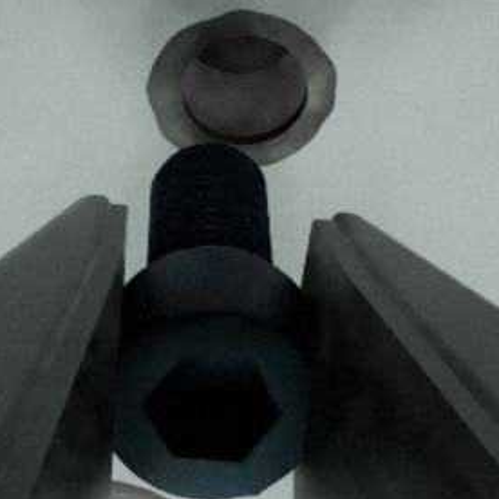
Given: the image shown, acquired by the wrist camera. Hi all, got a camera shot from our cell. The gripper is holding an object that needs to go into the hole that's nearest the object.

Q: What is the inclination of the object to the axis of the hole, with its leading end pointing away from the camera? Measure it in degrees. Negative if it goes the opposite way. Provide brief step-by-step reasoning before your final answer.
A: If it were straight, the object would be seen about 34° from end-on
It's seen about 25° from end-on
Its back end leans 34 - 25 = 9° nearer to the camera, so its leading end points further from the camera
Answer: 9
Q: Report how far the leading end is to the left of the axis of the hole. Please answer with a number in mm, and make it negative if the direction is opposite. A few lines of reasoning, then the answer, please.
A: Leading end at (208, 193), hole at (244, 91)
Gap along the axis ≈ 6.1 mm
Pushed straight in, it lands at (206, 145)
Its miss has a component of 41.3 px to the left
Scale that way ≈ 14.07 px/mm
Offset = 41.3 / 14.07 = 2.9 mm
Answer: 2.9
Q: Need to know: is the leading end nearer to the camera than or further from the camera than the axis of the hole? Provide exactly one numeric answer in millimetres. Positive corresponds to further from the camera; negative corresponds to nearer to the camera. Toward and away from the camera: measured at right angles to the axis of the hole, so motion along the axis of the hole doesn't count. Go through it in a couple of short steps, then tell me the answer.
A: Leading end at (208, 193), hole at (244, 91)
Gap along the axis ≈ 6.1 mm
Pushed straight in, it lands at (206, 145)
Its miss has a component of 51.9 px further from the camera
Scale that way ≈ 12.0 px/mm
Offset = 51.9 / 12.0 = 4.3 mm
Answer: 4.3
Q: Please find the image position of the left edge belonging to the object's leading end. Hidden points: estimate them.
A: (149, 196)
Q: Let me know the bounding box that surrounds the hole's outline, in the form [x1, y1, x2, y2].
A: [181, 35, 308, 145]
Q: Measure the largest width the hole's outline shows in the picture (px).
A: 127
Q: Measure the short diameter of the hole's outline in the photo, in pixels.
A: 108
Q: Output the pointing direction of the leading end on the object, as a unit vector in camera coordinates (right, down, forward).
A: [-0.03, -0.46, 0.89]
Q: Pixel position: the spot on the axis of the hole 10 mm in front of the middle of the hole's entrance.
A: (250, 169)
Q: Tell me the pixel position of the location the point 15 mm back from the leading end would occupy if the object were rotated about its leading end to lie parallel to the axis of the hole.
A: (214, 328)
